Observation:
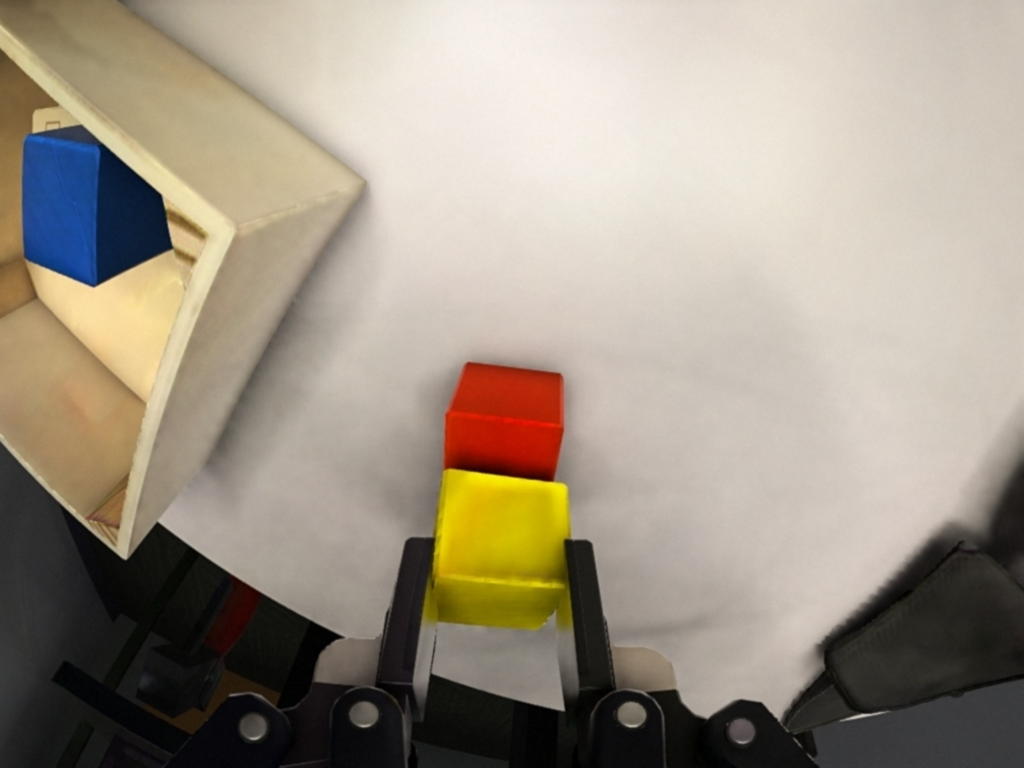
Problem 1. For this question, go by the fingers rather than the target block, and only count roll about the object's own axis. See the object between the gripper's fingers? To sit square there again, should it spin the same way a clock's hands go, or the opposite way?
It should spin the opposite way to a clock's hands, by 10°.
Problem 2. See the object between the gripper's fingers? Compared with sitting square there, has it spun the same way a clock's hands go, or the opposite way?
It has spun the same way as a clock's hands, by 10°.
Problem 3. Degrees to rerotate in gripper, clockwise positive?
-10°
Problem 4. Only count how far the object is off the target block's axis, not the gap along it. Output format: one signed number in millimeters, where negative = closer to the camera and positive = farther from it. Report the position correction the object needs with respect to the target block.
-9
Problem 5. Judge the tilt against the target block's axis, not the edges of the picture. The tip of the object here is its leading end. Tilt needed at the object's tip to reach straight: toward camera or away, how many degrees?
Away, 14°
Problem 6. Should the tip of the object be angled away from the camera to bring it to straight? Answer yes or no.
yes
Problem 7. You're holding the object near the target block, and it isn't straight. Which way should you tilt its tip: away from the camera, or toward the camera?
away
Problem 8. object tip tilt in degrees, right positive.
-7
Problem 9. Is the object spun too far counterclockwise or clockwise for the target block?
Clockwise
